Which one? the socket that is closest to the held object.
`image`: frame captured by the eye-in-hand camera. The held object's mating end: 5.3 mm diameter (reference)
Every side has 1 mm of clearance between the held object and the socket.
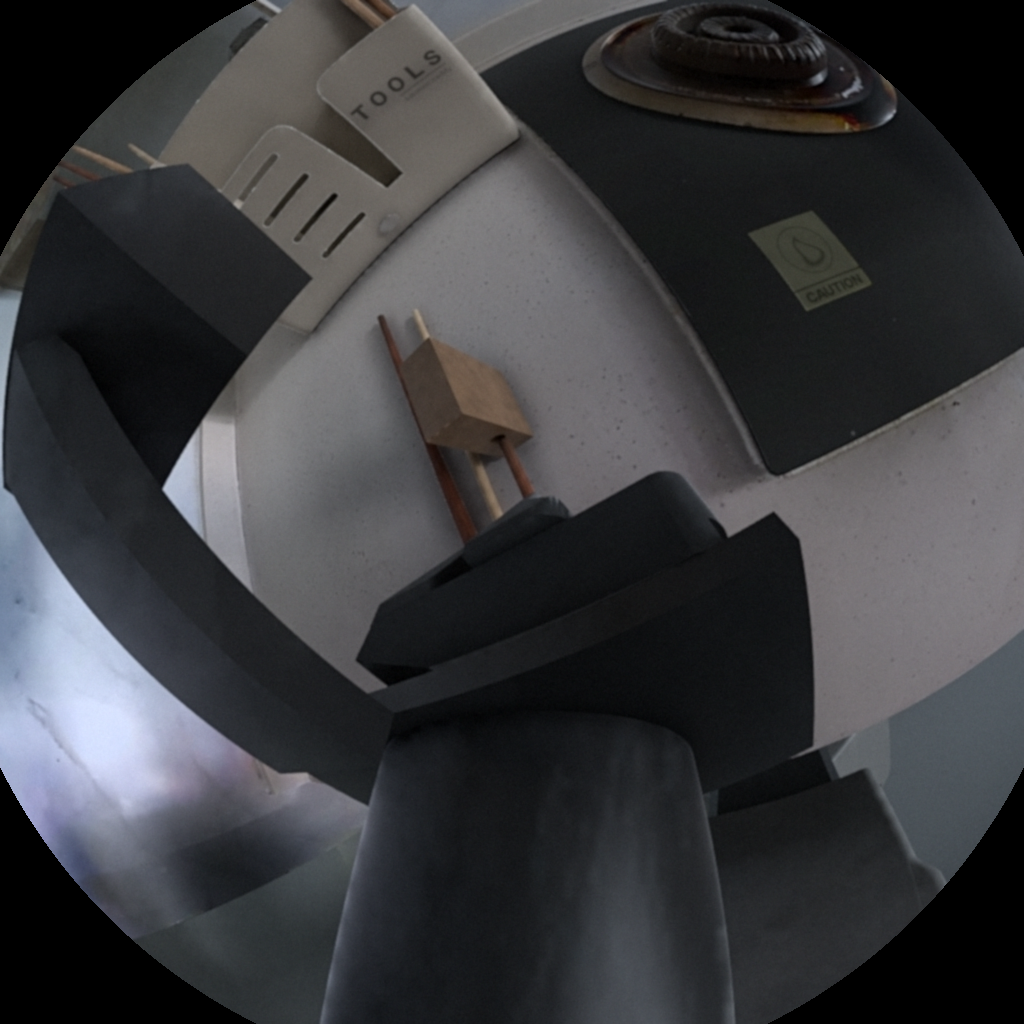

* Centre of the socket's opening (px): (497, 439)
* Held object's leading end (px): (503, 440)
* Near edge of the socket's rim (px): (495, 435)
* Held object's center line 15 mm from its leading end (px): (518, 472)
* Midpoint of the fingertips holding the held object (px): (536, 514)
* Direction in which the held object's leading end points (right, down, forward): [-0.40, -0.89, 0.24]
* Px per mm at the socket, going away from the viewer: 1.0
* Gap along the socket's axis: 1 mm
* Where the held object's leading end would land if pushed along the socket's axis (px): (502, 439)
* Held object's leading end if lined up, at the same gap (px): (498, 441)

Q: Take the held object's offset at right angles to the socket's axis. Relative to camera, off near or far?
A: Far

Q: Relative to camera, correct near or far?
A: Near

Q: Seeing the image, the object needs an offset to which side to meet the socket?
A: The left

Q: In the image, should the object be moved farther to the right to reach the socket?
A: No
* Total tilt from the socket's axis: 1 degree
